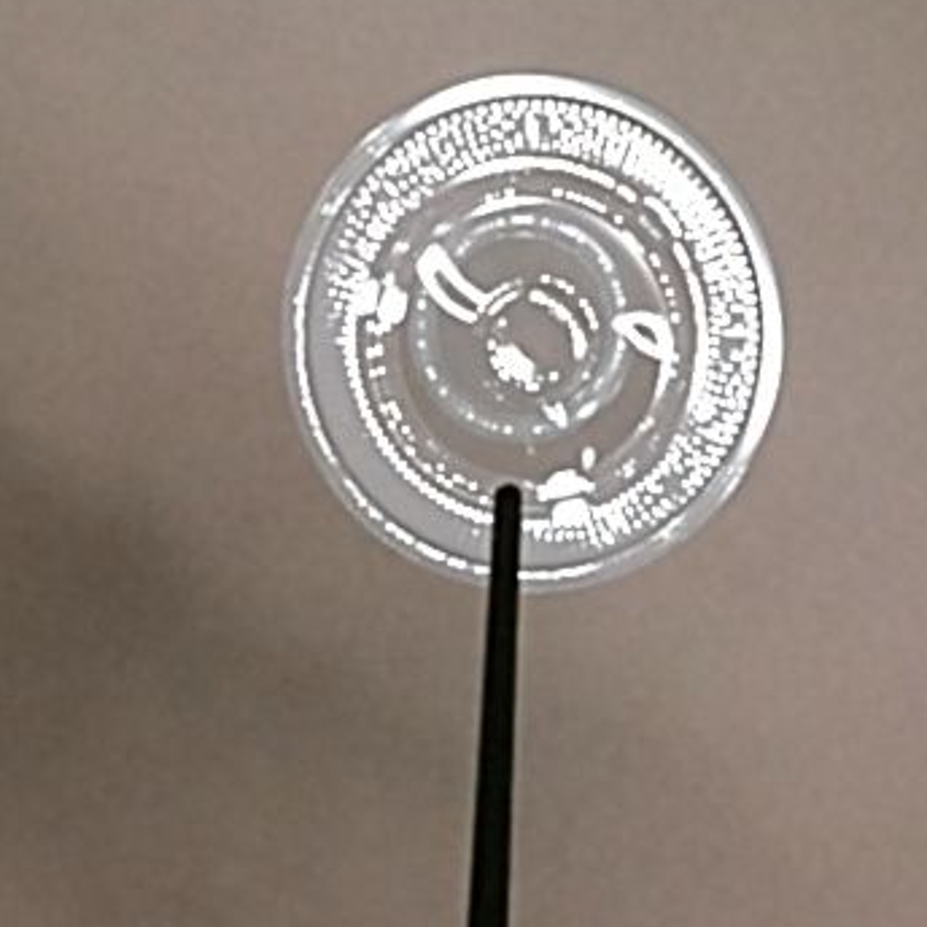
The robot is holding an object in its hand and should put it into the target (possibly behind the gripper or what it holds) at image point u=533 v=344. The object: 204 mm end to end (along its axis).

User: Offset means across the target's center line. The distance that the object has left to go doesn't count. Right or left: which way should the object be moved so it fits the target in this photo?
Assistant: right
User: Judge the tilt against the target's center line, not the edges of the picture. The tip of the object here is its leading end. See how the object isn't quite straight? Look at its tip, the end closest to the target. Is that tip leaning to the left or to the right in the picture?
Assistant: Right
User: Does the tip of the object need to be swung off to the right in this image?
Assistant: No.
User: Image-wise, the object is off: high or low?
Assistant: Low
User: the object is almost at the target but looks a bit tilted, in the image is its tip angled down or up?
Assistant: its tip is angled up.
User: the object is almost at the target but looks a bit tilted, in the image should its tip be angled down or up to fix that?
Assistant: its tip should be angled down.
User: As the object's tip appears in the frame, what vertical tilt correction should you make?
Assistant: Tip tilted down
